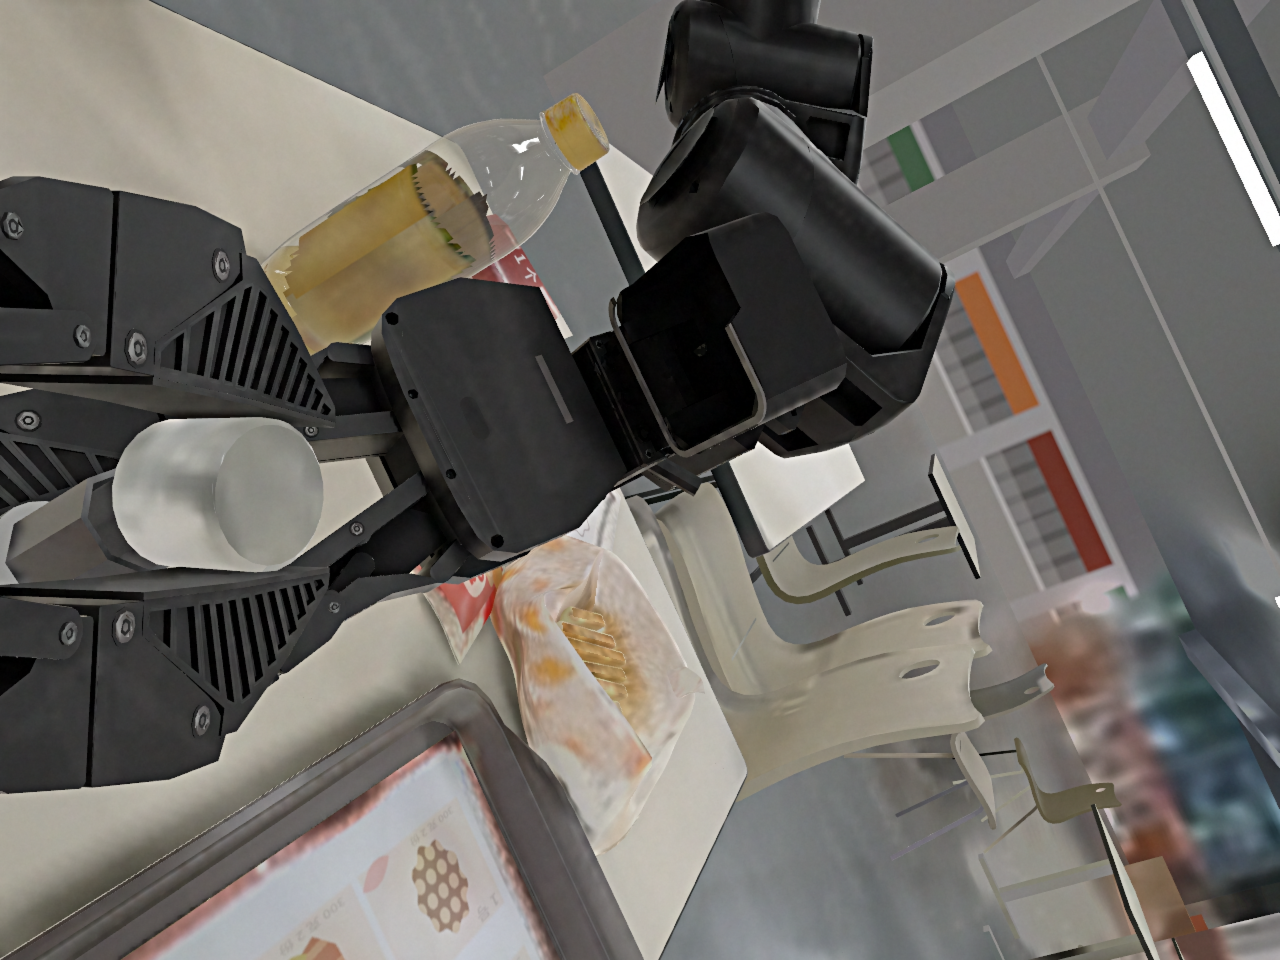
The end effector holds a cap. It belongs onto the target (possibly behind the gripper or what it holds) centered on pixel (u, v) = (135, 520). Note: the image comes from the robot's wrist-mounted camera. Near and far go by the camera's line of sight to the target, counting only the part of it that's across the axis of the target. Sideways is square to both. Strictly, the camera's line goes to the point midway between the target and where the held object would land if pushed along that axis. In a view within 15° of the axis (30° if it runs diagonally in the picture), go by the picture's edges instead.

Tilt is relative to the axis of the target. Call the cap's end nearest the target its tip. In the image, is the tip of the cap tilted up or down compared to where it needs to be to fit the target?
up

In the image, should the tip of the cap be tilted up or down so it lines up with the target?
down

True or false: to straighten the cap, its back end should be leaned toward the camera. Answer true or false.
false
